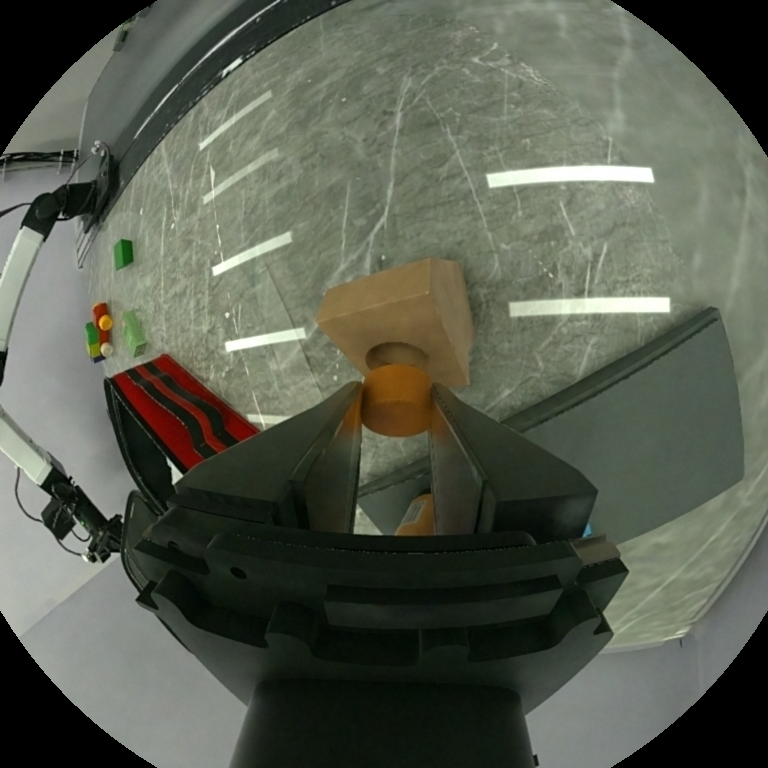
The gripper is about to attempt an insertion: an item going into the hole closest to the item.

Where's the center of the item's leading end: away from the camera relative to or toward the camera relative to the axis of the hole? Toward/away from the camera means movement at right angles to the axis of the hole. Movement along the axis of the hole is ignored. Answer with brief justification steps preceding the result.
Leading end at x=398, y=387, hole at x=398, y=363
Gap along the axis ≈ 16.2 mm
Pushed straight in, it lands at x=402, y=355
Its miss has a component of 8.4 px toward the camera
Scale that way ≈ 1.37 px/mm
Offset = 8.4 / 1.37 = 6.1 mm
=> toward

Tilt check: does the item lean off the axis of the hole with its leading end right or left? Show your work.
Leading end at x=398, y=387
10 mm back along its center line: x=397, y=409
If it were straight, that would be at x=395, y=410
The difference has a component of 1.9 px right
At about 2.65 px/mm, that's 1.9 / 2.65 = 0.7 mm
Its back end leans asin(0.7 / 10) = 4° that way, so its leading end points left
=> left

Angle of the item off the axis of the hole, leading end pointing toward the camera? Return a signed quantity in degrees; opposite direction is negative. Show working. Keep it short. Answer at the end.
If it were straight, the item would be seen about 59° from end-on
It's seen about 54° from end-on
Its back end leans 59 - 54 = 5° toward the camera, so its leading end points away from the camera
=> -5
